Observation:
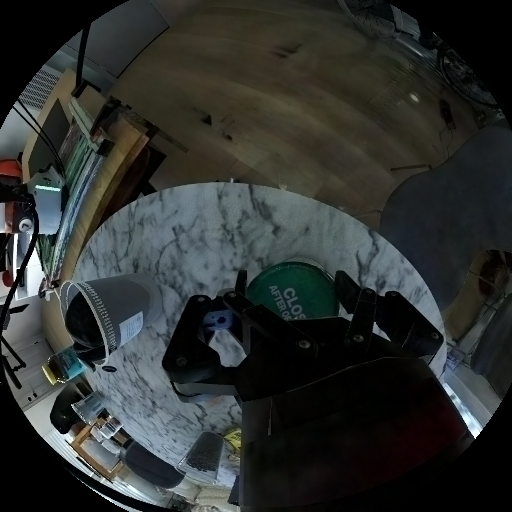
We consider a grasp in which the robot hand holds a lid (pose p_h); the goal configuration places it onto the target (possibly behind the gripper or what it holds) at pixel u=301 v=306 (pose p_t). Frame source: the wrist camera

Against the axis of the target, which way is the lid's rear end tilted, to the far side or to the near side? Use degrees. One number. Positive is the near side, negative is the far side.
2.1
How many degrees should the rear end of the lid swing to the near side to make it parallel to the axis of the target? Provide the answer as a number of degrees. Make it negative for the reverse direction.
-2.1
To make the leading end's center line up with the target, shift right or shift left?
right
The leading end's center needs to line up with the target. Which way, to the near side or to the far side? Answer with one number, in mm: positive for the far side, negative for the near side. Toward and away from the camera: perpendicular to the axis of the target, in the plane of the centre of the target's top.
5.7
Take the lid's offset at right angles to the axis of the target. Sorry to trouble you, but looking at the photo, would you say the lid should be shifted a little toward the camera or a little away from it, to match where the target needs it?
away
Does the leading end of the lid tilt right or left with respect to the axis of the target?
left
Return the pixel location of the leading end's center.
[290, 310]
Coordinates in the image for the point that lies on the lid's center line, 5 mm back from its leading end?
[291, 312]
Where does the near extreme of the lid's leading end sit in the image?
[287, 260]
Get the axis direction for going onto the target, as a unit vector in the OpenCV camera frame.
[0.18, -0.12, 0.98]
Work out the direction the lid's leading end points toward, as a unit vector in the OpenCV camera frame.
[-0.01, -0.06, 1.00]
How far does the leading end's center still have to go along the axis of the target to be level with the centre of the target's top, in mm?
Can't tell exactly at this size: about 12 to 33 mm. A closer look would settle it.
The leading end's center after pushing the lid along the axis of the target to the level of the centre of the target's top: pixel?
[291, 301]
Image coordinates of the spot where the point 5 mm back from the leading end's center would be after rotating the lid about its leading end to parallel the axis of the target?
[290, 312]
